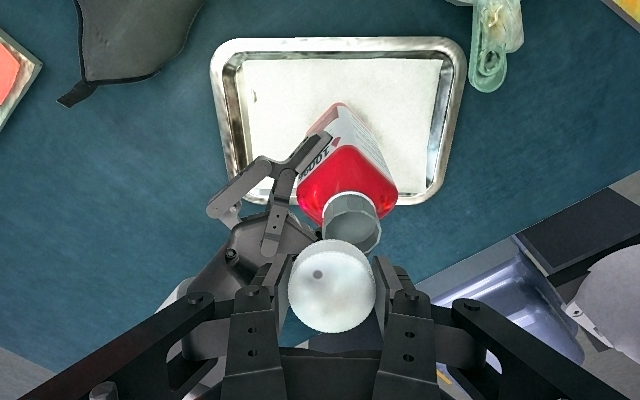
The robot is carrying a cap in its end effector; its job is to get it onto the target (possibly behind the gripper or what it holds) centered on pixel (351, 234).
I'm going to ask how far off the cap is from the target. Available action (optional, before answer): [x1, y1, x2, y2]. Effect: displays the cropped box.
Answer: [240, 140, 440, 340]
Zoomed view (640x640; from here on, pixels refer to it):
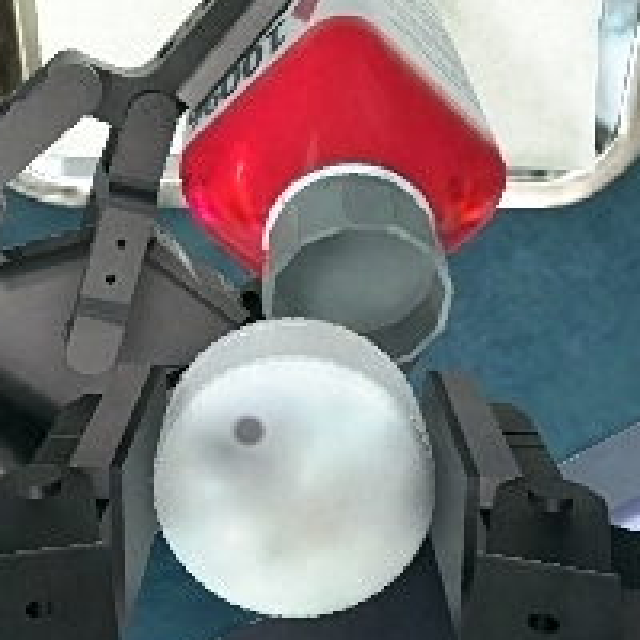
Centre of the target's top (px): (357, 301)
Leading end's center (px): (292, 438)
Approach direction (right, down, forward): [0.02, -0.51, 0.86]
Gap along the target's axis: 32 mm
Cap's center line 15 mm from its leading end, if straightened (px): (294, 513)
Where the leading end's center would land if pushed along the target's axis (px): (290, 312)
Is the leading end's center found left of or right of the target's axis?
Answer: Left
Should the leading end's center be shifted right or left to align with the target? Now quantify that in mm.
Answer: Right, 13 mm
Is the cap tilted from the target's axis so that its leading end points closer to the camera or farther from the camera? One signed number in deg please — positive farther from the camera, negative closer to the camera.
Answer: +19.7
